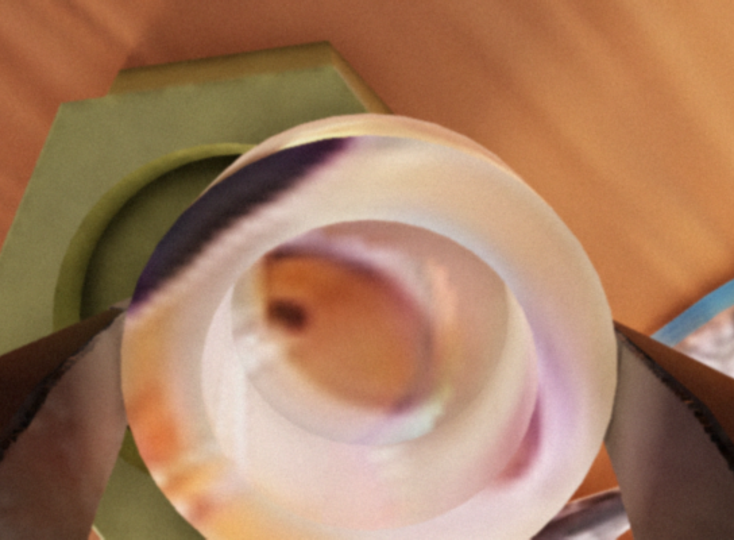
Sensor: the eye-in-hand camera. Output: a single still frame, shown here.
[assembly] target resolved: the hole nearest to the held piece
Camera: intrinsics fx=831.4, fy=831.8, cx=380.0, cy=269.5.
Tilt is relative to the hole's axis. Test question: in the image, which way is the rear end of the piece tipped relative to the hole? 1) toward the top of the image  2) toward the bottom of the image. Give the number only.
2
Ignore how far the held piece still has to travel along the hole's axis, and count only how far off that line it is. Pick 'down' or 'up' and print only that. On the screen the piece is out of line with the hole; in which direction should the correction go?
down
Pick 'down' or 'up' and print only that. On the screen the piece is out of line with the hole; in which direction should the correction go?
down
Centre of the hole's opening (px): (228, 318)
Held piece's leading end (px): (369, 319)
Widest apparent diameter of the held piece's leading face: 406 px
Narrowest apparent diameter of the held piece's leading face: 382 px
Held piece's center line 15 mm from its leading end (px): (369, 369)
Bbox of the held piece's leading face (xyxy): [167, 114, 572, 498]
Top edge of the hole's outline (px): (228, 142)
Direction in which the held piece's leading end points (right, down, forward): [-0.01, -0.28, 0.96]
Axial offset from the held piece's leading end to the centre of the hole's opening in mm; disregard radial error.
Unclear from nearly end-on: about 16 to 29 mm. A side view would settle it.
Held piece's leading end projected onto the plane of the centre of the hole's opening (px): (369, 311)
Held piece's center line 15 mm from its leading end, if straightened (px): (369, 328)
